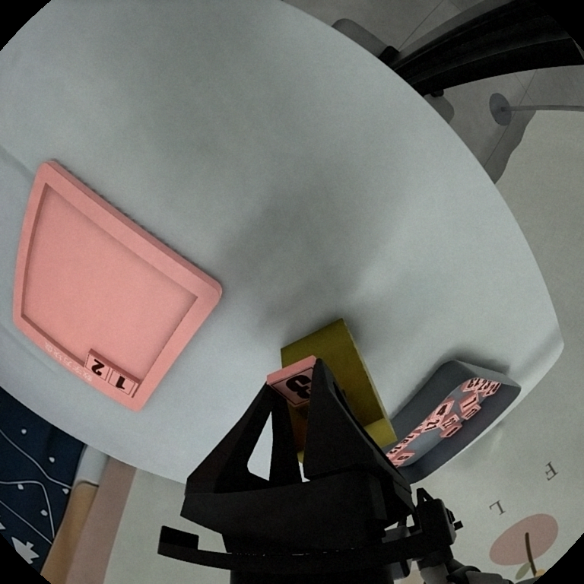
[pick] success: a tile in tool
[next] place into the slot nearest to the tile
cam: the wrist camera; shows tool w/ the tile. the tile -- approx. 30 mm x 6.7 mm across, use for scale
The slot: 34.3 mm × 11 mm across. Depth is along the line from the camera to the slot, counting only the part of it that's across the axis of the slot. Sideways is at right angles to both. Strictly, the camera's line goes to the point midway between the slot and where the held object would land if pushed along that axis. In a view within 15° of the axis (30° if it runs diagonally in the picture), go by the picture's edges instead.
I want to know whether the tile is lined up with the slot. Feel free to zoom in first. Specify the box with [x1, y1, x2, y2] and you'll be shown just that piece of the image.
[280, 350, 380, 450]
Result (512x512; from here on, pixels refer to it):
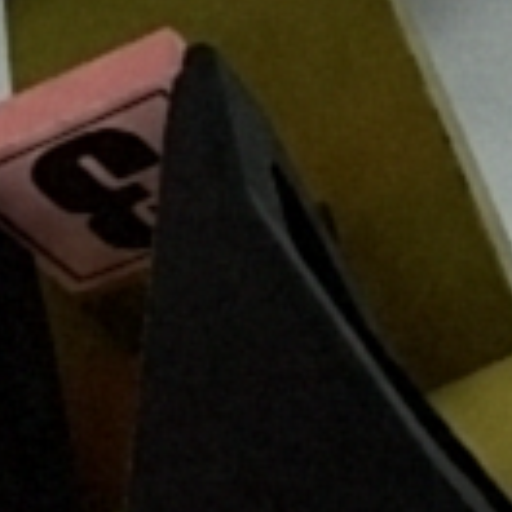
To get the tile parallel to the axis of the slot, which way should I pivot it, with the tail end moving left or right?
Right
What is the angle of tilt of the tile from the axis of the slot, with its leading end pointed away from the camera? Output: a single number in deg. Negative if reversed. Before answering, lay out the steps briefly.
Leading end at [180, 230]
30 mm back along its center line: [47, 103]
If it were straight, that would be at [55, 84]
The difference has a component of 9.1 px closer to the camera
At about 6.01 px/mm, that's 9.1 / 6.01 = 1.5 mm
Its tail end leans asin(1.5 / 30) = 3° that way, so its leading end points farther from the camera
So: 3
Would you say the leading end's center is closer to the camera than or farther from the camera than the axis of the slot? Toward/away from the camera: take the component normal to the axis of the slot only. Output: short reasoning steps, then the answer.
Leading end at [180, 230], slot at [207, 289]
Gap along the axis ≈ 6.9 mm
Pushed straight in, it lands at [205, 258]
Its miss has a component of 25.3 px farther from the camera
Scale that way ≈ 6.13 px/mm
Offset = 25.3 / 6.13 = 4.1 mm
So: Farther
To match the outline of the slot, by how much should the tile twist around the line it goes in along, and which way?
Anticlockwise, 4°.
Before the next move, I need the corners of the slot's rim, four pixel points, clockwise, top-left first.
[79, 304], [326, 198], [348, 267], [87, 375]
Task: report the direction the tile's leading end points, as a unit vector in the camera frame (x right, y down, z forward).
[0.52, 0.69, 0.50]
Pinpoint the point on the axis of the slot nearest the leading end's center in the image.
[182, 261]
